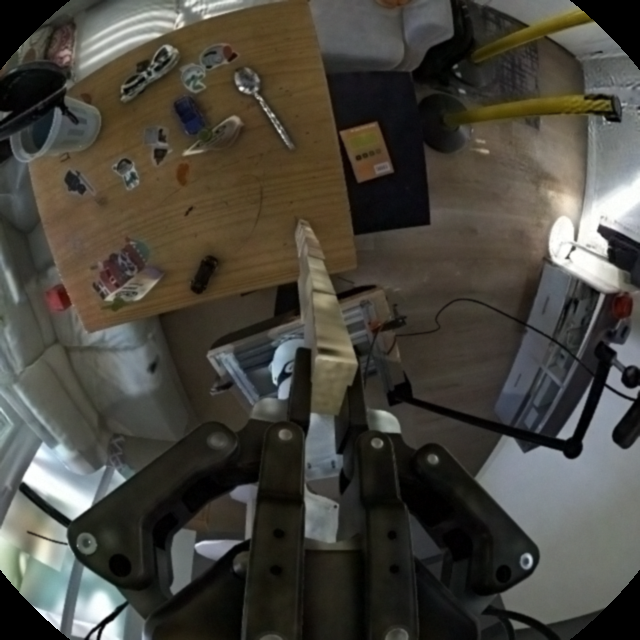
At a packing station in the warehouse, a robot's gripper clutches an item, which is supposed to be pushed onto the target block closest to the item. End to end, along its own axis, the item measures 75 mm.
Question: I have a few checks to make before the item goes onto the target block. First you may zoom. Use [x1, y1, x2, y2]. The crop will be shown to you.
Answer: [200, 220, 410, 430]
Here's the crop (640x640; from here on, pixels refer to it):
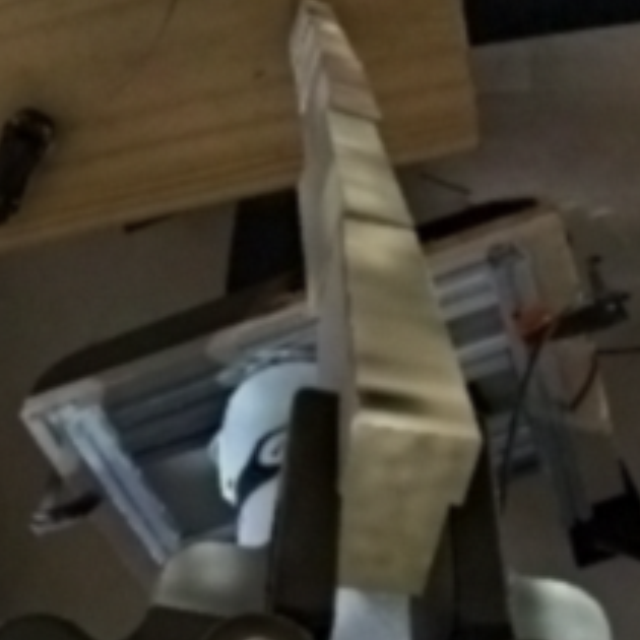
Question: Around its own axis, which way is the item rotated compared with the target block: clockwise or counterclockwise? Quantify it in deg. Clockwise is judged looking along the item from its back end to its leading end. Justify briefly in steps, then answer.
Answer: Across its leading end, its midline runs from [327, 276] to [401, 289]
Matched to the target block, that would run from [328, 273] to [400, 292]
So it's rolled about 6° counterclockwise
Answer: Counterclockwise, 6°
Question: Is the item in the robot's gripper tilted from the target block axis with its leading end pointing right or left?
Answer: Right
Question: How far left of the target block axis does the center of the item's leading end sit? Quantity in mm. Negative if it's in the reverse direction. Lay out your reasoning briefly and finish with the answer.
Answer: Leading end at [364, 282], target block at [361, 272]
Gap along the axis ≈ 4.6 mm
Pushed straight on, it lands at [362, 272]
Its miss has a component of 1.0 px right
Scale that way ≈ 4.96 px/mm
Offset = 1.0 / 4.96 = 0.2 mm
Answer: -0.2
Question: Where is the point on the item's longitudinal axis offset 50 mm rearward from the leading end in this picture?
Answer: [383, 415]
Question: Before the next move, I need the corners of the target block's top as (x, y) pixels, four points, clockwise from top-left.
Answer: [343, 207], [417, 226], [378, 332], [308, 316]
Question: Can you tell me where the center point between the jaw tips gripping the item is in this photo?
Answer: [380, 451]
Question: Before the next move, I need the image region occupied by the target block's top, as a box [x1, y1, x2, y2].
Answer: [308, 207, 417, 332]
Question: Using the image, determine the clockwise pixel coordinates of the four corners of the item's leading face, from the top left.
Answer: [338, 216], [415, 230], [388, 344], [316, 333]
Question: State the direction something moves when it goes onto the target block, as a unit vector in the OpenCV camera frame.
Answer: [-0.10, -0.48, 0.87]
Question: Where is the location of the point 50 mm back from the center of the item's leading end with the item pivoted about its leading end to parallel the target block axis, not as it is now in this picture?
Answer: [397, 439]
